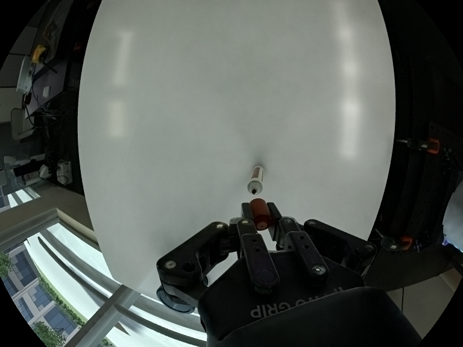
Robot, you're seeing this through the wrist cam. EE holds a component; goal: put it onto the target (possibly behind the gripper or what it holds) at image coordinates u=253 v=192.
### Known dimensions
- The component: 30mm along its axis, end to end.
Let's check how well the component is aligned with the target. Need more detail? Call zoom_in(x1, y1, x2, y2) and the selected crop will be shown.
zoom_in(190, 140, 290, 240)
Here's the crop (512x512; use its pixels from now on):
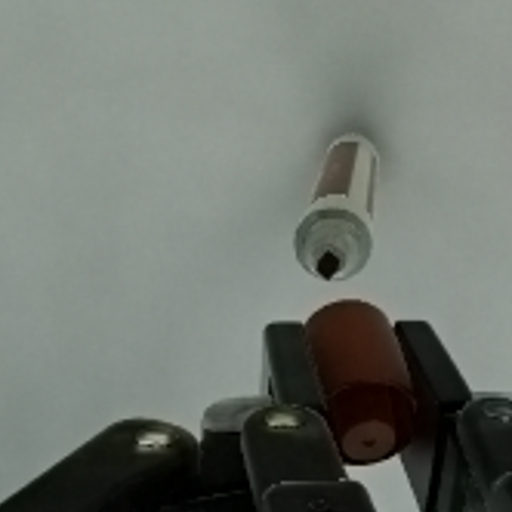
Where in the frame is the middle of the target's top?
[326, 270]
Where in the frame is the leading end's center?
[345, 338]
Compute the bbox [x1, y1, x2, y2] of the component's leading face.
[298, 298, 392, 376]
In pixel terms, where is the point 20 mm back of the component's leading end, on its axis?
[360, 403]
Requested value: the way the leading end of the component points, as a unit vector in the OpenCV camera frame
[0.00, -0.41, 0.91]
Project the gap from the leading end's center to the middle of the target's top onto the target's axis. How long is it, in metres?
0.0177 m
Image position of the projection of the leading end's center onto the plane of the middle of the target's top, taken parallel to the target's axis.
[350, 304]
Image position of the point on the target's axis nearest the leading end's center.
[319, 301]
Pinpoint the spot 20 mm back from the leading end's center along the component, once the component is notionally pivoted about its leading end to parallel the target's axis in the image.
[338, 384]
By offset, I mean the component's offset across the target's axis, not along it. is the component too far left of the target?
no
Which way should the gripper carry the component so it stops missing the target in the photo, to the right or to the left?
It should carry it to the left.
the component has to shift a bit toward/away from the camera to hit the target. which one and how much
toward, 6.6 mm
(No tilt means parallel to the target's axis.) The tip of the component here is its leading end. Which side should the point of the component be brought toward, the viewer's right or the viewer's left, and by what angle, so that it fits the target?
The viewer's right, 12.7°
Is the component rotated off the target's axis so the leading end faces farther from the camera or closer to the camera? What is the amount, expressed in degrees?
9.3 deg closer
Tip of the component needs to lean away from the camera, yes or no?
Yes
